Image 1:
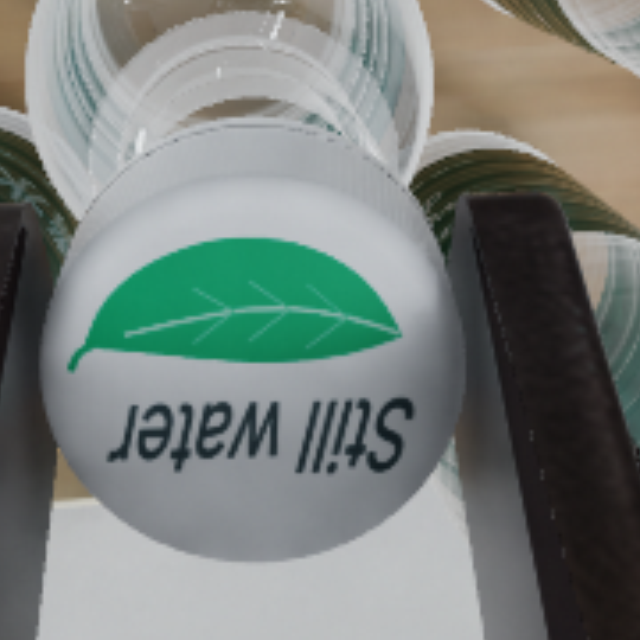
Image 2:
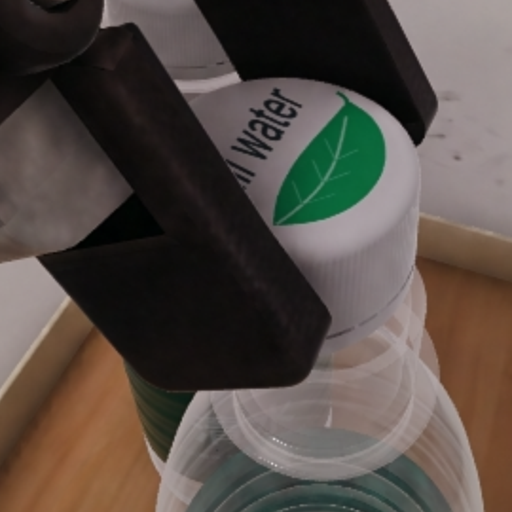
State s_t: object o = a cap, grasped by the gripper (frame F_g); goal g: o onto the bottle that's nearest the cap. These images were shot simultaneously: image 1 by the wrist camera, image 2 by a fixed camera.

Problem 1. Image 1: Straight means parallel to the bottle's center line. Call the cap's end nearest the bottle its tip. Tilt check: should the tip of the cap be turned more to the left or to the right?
left

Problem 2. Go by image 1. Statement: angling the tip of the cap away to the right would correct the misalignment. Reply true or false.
false

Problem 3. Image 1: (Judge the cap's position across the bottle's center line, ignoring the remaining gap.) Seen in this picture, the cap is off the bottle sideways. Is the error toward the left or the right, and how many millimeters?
Toward the left, 1.0 mm

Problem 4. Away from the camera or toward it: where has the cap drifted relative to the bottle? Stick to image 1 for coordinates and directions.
Away from it

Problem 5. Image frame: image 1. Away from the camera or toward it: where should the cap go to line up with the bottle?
Toward it
